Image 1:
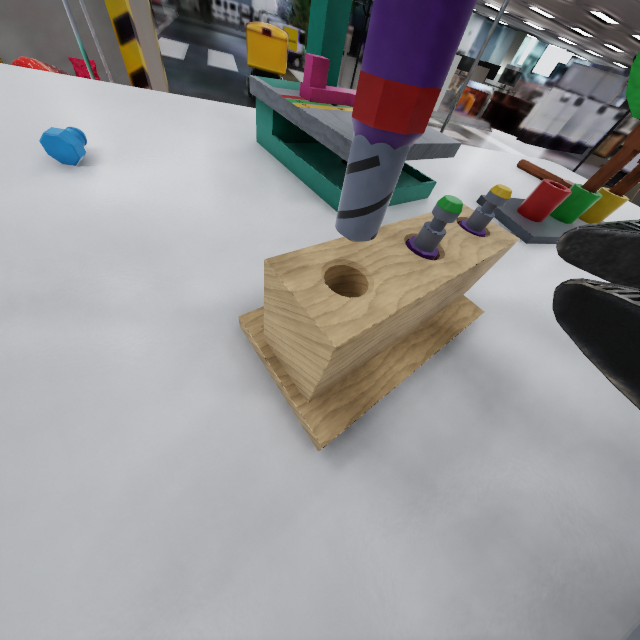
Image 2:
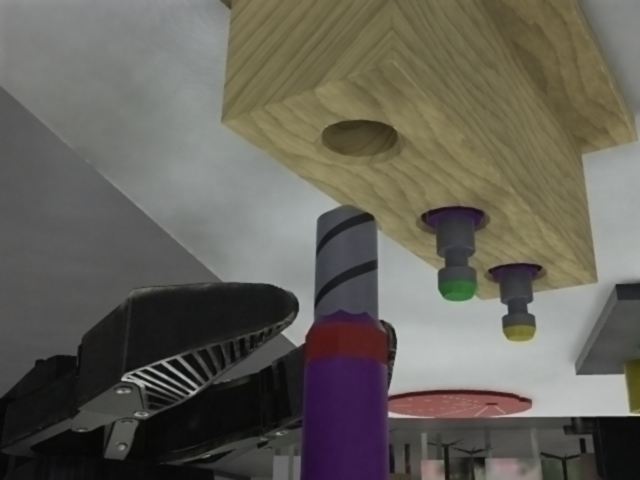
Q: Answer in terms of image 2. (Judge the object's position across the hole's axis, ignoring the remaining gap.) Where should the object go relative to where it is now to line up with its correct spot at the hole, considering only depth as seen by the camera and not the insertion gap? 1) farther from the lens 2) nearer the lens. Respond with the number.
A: 1
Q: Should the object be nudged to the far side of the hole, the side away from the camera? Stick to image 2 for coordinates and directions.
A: Yes
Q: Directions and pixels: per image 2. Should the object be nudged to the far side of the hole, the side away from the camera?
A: Yes
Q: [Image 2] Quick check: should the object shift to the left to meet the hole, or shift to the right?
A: It should shift to the right.
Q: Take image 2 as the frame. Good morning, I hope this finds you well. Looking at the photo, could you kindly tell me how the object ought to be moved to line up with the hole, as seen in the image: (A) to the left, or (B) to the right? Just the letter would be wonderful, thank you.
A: B
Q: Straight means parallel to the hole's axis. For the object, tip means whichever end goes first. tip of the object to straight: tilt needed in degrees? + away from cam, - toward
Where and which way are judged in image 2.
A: -3°
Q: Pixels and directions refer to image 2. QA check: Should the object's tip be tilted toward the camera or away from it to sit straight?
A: The tip should be tilted 3° toward the camera.
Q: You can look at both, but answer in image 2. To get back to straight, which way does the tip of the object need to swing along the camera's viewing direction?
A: Toward the camera
